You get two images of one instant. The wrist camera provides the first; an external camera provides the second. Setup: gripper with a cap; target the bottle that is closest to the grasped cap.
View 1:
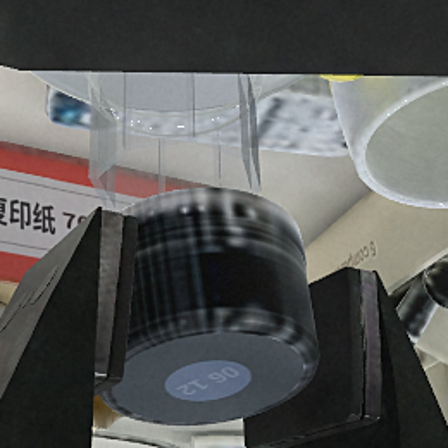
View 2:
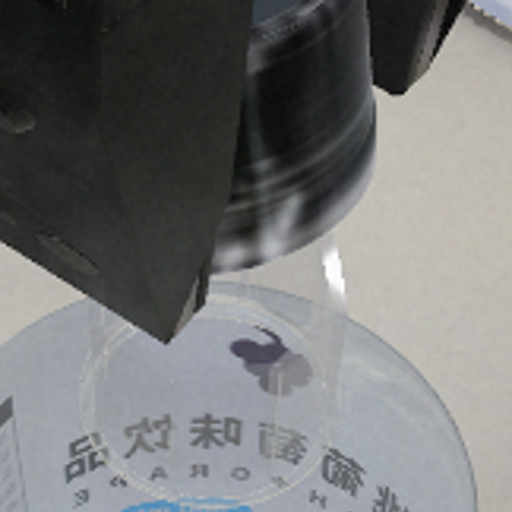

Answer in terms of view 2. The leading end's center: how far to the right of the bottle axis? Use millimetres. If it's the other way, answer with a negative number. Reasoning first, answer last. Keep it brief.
Leading end at (199, 161), bottle at (215, 278)
Gap along the axis ≈ 12.9 mm
Pushed straight on, it lands at (197, 261)
Its miss has a component of 18.0 px to the left
Scale that way ≈ 10.36 px/mm
Offset = 18.0 / 10.36 = 1.7 mm
Final answer: -1.7
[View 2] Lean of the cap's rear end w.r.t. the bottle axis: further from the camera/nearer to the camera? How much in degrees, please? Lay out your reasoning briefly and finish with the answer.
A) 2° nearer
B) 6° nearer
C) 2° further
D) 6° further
If it were straight, the cap would be seen about 47° from end-on
It's seen about 53° from end-on
Its rear end leans 53 - 47 = 6° further from the camera, so its leading end points nearer to the camera
Final answer: D
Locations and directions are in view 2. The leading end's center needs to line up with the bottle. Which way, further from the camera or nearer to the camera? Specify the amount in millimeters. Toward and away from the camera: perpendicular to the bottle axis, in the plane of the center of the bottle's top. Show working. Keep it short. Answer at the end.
View 2: leading end at (199, 161), bottle at (215, 278)
View 1: leading end at (190, 254), bottle at (175, 185)
Let g be the gap along the axis, d the offset away from view 2's camera, and s the offset to the right in view 2
s ≈ -1.7 mm
In view 2 it looks 10.3 mm out along the axis: 0.68 g + 0.73 d + 0.01 s = 10.3
In view 1 it looks 1.9 mm across the axis (right is positive): 1.0 d + 0.09 s = 1.9
Solving: g = 13.0 mm, d = 2.1 mm
Final answer: Nearer, 2.1 mm
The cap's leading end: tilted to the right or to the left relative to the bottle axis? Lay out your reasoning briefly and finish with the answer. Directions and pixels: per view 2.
Leading end at (199, 161)
10 mm back along its center line: (187, 66)
If it were straight, that would be at (200, 73)
The difference has a component of 13.4 px to the left
At about 11.81 px/mm, that's 13.4 / 11.81 = 1.1 mm
Its rear end leans asin(1.1 / 10) = 6° that way, so its leading end points to the right
Final answer: Right
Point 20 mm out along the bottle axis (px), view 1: (177, 305)
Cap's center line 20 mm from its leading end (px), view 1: (207, 379)
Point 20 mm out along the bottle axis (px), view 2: (219, 116)
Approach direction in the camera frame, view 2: [-0.02, 0.56, 0.83]
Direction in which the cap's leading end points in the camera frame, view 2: [0.09, 0.64, 0.76]
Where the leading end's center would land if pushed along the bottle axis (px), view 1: (187, 178)
